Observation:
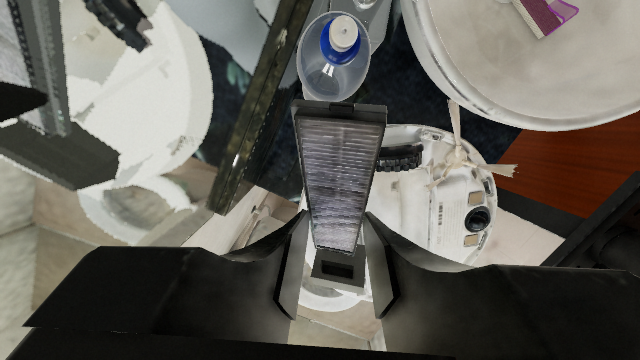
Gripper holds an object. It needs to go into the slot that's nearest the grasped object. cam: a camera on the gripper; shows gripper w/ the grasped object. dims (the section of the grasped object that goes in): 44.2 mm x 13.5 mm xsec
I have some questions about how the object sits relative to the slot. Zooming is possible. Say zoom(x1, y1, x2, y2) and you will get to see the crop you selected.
zoom(170, 140, 390, 360)
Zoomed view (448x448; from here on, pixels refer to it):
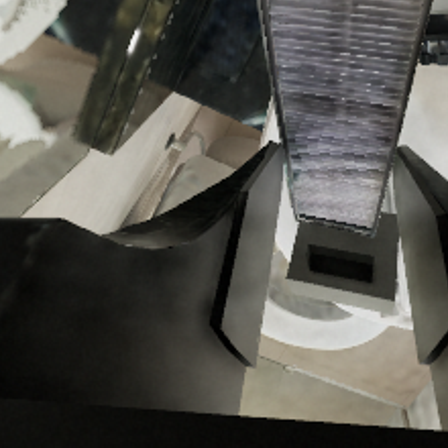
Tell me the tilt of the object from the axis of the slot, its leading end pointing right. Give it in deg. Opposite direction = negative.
-3
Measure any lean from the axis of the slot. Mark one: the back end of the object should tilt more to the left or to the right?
left
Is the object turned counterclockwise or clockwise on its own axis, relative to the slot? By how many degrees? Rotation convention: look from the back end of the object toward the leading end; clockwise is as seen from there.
1 degree clockwise
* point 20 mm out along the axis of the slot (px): x=337, y=253
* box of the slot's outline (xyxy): [306, 245, 373, 282]
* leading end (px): x=332, y=216
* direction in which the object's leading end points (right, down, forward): [0.04, 0.67, 0.74]
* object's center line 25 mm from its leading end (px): x=332, y=194
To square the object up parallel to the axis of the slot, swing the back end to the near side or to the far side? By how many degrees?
0 degrees
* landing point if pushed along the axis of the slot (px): x=339, y=278
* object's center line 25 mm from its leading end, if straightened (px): x=329, y=194
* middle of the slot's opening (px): x=338, y=262
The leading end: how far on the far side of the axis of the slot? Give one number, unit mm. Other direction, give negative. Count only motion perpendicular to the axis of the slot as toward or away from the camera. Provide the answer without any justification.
-10.0
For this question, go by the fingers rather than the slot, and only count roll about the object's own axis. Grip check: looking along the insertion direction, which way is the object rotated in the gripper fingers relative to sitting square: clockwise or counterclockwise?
Clockwise
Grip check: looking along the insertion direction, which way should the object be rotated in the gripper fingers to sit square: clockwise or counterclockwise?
Counterclockwise
